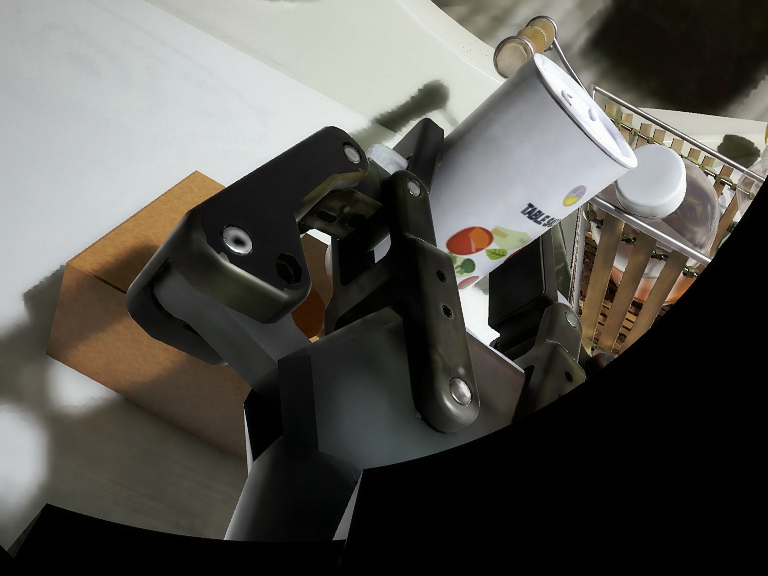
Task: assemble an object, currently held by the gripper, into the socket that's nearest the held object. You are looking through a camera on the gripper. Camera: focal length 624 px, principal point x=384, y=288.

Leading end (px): x=371, y=287
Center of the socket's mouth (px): x=272, y=298
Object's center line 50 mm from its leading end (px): x=475, y=198
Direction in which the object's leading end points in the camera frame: [-0.65, 0.55, 0.53]
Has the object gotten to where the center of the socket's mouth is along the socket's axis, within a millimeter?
No
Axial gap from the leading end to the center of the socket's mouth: 23.3 mm
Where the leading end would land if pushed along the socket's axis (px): x=344, y=331
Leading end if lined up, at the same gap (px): x=295, y=250
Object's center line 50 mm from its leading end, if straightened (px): x=441, y=171
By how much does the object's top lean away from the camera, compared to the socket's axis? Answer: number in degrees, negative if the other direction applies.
-2
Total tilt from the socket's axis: 16°
